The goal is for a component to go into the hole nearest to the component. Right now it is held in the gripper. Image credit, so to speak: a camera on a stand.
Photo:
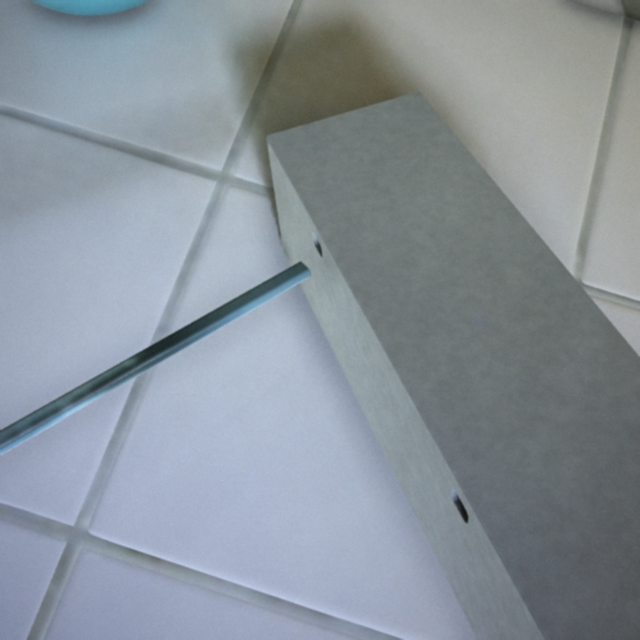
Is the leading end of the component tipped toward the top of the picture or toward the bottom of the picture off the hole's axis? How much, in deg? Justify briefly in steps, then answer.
Leading end at (305, 269)
50 mm back along its center line: (112, 379)
If it were straight, that would be at (93, 338)
The difference has a component of 42.2 px toward the bottom of the picture
At about 4.69 px/mm, that's 42.2 / 4.69 = 9.0 mm
Its tail end leans asin(9.0 / 50) = 10° that way, so its leading end points toward the top of the picture
Answer: up, 10°

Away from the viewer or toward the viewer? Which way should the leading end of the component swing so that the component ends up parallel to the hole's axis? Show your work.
If it were straight, the component would be seen about 80° from end-on
It's seen about 67° from end-on
Its tail end leans 80 - 67 = 13° toward the viewer, so its leading end points away from the viewer
Answer: toward
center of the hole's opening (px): (317, 244)
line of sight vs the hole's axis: 78°
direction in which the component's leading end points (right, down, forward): [0.79, -0.48, 0.38]
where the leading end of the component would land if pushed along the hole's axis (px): (324, 262)
